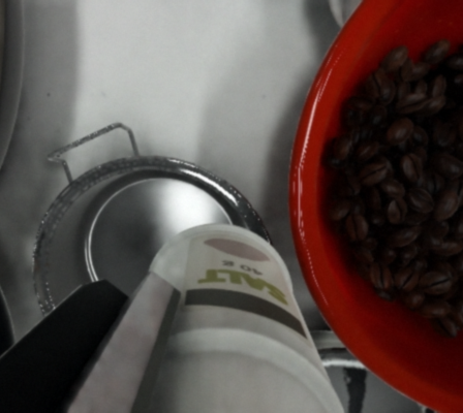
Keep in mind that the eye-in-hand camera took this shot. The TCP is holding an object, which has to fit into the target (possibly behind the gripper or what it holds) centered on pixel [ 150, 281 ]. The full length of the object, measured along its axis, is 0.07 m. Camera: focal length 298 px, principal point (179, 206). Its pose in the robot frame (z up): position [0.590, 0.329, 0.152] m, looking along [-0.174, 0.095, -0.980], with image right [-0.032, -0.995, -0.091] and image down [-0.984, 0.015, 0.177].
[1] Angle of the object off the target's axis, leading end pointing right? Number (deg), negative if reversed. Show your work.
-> Leading end at (216, 292)
30 mm back along its center line: (218, 352)
If it were straight, that would be at (221, 353)
The difference has a component of 2.4 px left
At about 4.52 px/mm, that's 2.4 / 4.52 = 0.5 mm
Its back end leans asin(0.5 / 30) = 1° that way, so its leading end points right
So: 1
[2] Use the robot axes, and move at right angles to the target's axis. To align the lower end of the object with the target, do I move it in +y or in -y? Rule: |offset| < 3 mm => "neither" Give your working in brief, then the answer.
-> Move right ≈ -24.0 mm, along [-0.22, -0.98, 0.00]
Move away from the camera ≈ 11.2 mm, along [-0.98, 0.22, 0.00]
y: -24.0 × -0.98 + 11.2 × 0.22 = 26.0 mm
So: +y
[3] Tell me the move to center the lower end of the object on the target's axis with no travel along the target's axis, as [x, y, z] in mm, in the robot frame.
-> [-5.6, 25.9, 0.0]
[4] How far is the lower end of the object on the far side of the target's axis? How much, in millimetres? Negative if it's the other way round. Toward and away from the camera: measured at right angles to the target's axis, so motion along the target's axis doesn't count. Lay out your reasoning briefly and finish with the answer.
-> Leading end at (216, 292), target at (150, 281)
Gap along the axis ≈ 20.3 mm
Pushed straight in, it lands at (215, 268)
Its miss has a component of 26.5 px toward the camera
Scale that way ≈ 2.38 px/mm
Offset = 26.5 / 2.38 = 11.1 mm
So: -11.1
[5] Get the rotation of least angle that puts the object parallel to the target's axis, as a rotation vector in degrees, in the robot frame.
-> [1, 0, 0]
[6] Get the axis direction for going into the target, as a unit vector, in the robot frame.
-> [0.00, 0.00, -1.00]
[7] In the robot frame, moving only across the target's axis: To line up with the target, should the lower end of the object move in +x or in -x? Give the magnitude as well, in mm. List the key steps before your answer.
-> Move right ≈ -24.0 mm, along [-0.22, -0.98, 0.00]
Move away from the camera ≈ 11.2 mm, along [-0.98, 0.22, 0.00]
x: -24.0 × -0.22 + 11.2 × -0.98 = -5.7 mm
So: 5.7 mm -x
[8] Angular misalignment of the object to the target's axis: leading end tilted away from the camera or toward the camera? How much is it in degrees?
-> 0°
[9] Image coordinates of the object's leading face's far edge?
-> (202, 354)
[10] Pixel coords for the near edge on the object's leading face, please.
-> (232, 224)
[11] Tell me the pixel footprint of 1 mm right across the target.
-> 2.5
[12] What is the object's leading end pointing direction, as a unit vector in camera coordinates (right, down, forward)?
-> [0.11, -0.17, 0.98]
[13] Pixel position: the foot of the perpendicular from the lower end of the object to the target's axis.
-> (138, 307)
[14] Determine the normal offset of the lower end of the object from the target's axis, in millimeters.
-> 26.5
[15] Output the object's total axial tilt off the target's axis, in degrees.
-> 1
